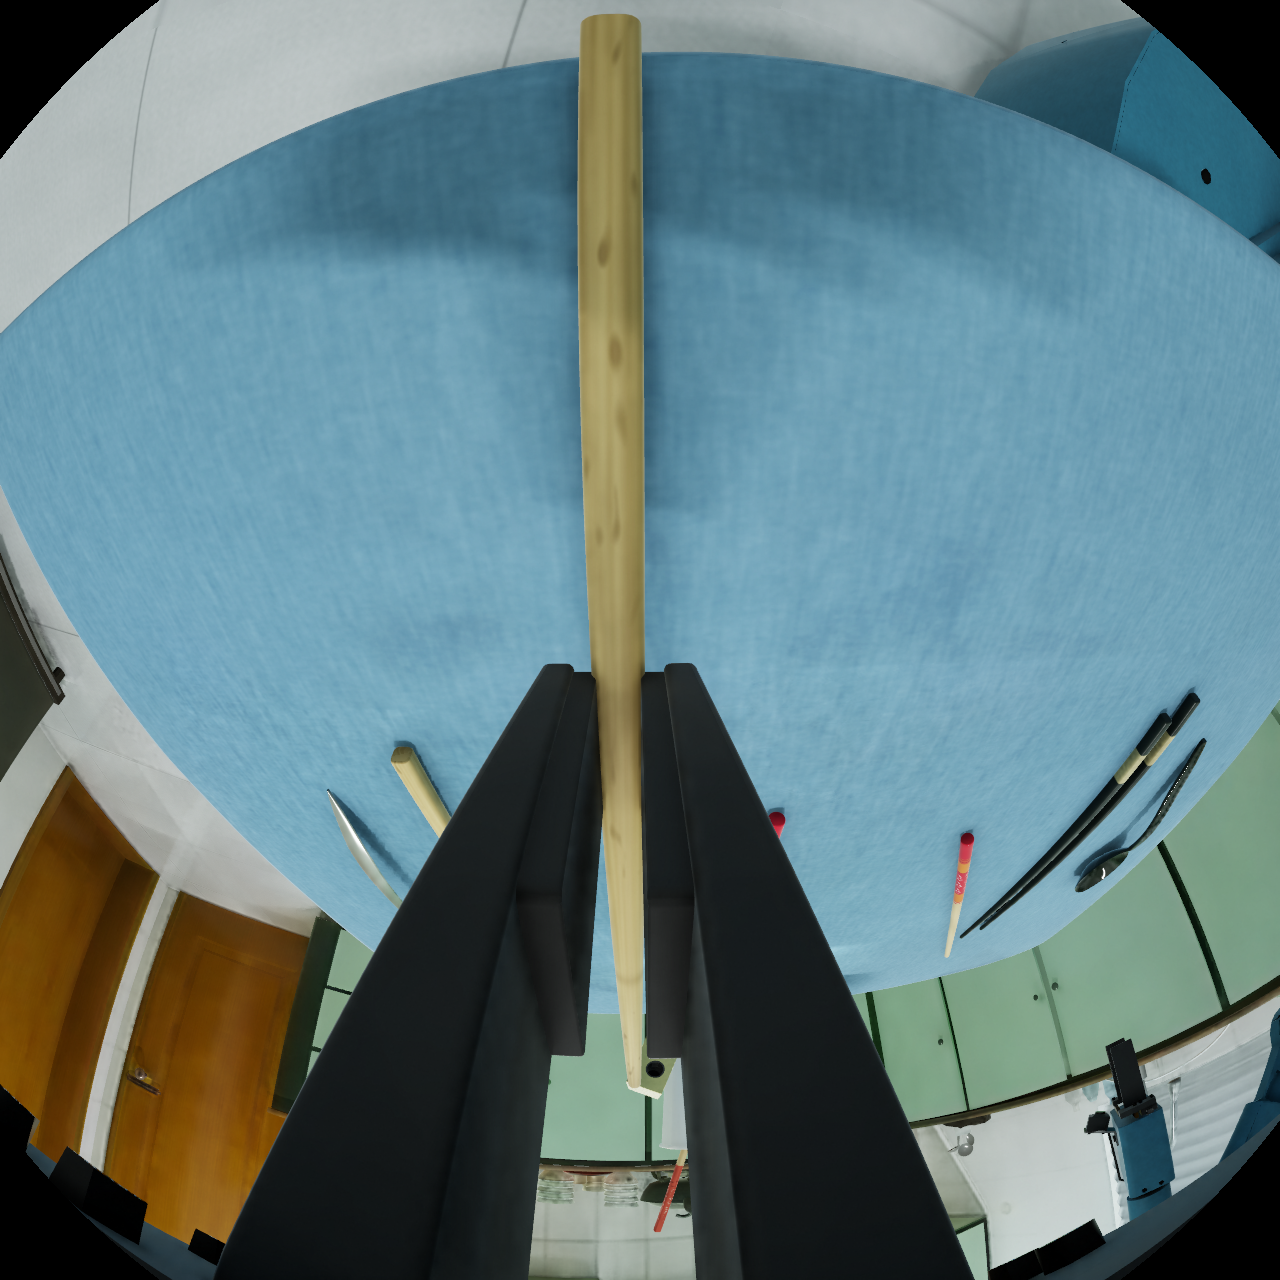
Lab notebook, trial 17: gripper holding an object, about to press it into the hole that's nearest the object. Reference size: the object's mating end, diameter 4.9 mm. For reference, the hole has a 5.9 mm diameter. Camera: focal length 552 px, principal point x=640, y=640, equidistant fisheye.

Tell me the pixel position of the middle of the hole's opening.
x=655, y=1069

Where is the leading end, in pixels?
x=634, y=1083

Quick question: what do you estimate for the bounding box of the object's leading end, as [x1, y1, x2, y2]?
[628, 1078, 641, 1089]

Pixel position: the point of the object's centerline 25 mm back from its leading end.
x=633, y=1056

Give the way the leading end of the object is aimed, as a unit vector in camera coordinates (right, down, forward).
[0.01, 0.91, 0.42]

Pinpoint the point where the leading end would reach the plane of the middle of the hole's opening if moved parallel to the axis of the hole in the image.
x=635, y=1088

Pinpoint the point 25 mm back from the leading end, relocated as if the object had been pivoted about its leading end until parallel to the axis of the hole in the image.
x=633, y=1078

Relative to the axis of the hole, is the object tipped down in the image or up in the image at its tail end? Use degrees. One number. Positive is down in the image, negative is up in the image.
-16

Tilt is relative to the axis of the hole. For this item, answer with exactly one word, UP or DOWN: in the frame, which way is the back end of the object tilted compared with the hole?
UP

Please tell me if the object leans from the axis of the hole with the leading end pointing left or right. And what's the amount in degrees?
0 degrees

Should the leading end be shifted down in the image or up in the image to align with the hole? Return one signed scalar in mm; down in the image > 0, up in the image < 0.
-7.9
